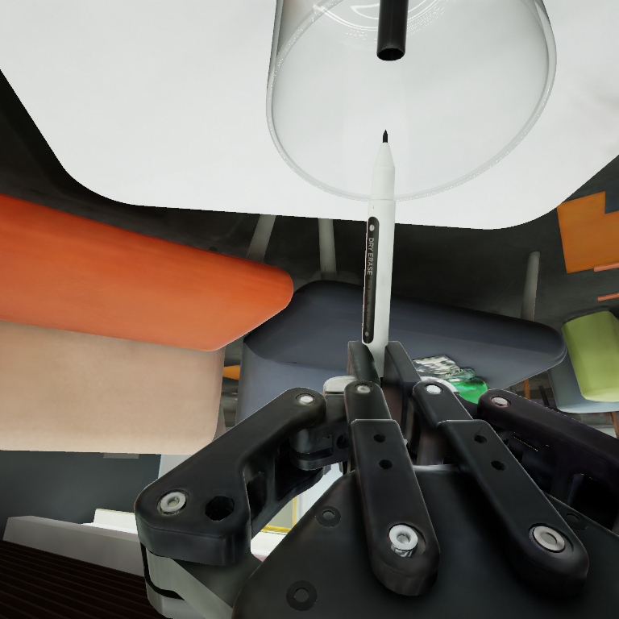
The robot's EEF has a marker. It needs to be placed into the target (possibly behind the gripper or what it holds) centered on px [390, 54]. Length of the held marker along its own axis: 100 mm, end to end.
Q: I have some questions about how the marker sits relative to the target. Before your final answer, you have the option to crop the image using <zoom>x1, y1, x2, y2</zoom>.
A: <zoom>320, 30, 510, 220</zoom>
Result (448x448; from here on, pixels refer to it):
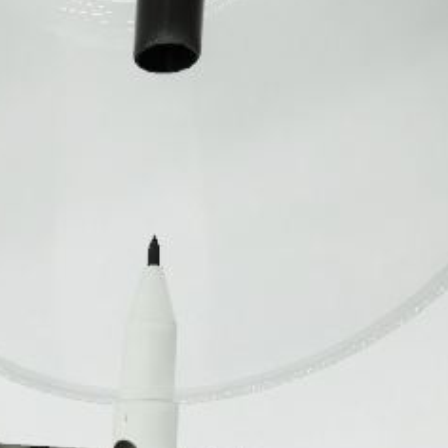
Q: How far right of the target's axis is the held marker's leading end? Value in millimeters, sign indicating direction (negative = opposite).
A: -0.3
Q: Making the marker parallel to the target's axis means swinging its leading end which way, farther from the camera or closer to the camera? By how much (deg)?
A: Farther, 4 degrees
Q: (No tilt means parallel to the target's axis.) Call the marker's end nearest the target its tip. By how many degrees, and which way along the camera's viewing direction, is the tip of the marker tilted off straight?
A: 4° toward the camera
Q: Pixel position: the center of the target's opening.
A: (166, 58)
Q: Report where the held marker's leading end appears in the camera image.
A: (154, 233)
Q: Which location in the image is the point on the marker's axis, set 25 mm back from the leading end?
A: (146, 397)
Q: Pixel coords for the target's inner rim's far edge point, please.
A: (165, 72)
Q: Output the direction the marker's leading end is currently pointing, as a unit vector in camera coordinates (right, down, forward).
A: [0.02, -0.98, -0.20]
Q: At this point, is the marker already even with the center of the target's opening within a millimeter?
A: No
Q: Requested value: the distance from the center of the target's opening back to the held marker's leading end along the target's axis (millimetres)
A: 25.4 mm
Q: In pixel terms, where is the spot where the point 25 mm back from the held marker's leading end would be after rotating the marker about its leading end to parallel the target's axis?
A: (145, 396)
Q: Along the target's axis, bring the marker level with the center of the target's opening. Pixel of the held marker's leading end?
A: (164, 59)
